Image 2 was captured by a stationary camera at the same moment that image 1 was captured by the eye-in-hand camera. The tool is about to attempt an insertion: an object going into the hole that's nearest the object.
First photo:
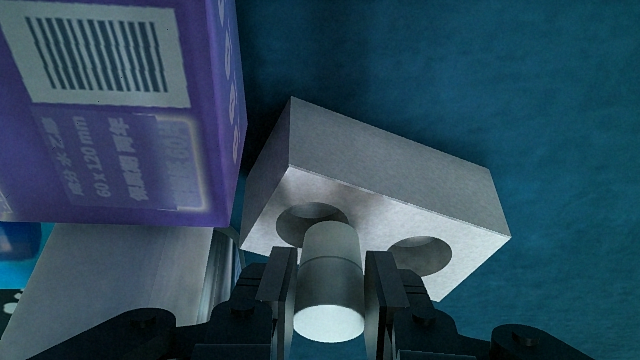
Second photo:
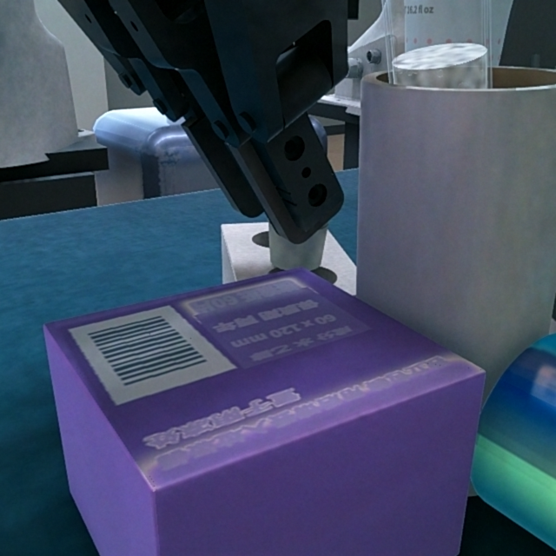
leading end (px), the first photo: (331, 237)
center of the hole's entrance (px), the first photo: (312, 226)
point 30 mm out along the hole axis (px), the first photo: (313, 311)
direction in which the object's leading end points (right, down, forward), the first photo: [0.04, -0.72, 0.69]
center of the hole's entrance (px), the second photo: (301, 276)
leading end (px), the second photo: (295, 261)
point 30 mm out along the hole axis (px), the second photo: (303, 183)
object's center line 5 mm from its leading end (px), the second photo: (296, 247)
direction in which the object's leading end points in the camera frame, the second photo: [-0.05, 0.91, 0.41]
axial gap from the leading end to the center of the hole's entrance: 3 mm
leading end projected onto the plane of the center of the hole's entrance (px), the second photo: (295, 269)
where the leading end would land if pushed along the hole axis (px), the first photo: (331, 230)
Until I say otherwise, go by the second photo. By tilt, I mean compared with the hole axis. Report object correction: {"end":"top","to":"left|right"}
{"end":"top","to":"left"}
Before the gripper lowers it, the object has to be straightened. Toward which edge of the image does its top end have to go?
Left
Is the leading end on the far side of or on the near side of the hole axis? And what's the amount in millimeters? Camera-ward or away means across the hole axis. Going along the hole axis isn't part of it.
far side, 6 mm
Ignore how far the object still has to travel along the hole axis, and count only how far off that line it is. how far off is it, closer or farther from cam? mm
farther, 6 mm
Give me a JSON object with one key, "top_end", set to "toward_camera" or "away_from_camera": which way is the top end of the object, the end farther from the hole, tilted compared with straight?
{"top_end": "toward_camera"}
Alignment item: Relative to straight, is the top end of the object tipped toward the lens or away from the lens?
The top end is tipped 2° toward the lens.
